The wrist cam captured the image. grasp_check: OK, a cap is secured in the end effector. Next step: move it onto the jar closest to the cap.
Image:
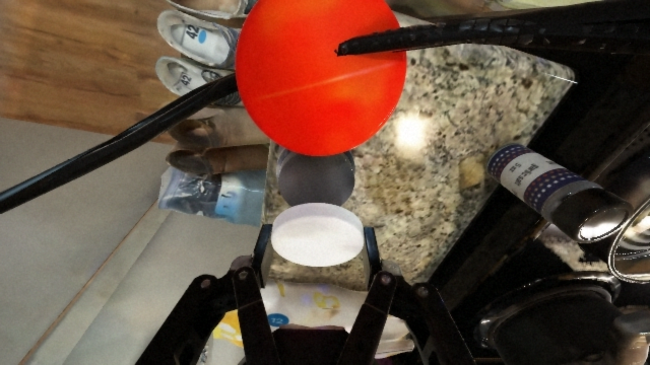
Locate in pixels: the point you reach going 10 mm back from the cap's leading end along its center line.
[317, 243]

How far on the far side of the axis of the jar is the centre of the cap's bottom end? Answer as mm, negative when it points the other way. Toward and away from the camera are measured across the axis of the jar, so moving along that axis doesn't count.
25.6

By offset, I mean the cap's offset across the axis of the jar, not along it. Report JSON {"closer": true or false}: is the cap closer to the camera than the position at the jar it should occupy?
{"closer": false}

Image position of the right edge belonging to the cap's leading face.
[363, 231]

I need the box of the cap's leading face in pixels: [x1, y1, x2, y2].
[273, 202, 362, 253]

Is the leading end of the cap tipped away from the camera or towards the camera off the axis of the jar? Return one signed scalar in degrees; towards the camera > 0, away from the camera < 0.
11

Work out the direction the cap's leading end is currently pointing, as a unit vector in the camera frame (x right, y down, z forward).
[0.02, -0.71, 0.71]

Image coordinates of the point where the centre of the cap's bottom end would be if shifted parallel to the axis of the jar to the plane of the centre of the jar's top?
[316, 211]

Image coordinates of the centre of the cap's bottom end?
[317, 231]

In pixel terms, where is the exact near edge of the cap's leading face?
[313, 202]

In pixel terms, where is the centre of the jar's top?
[317, 184]

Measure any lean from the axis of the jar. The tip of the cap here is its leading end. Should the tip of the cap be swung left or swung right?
It should be swung left.

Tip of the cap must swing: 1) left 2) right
1
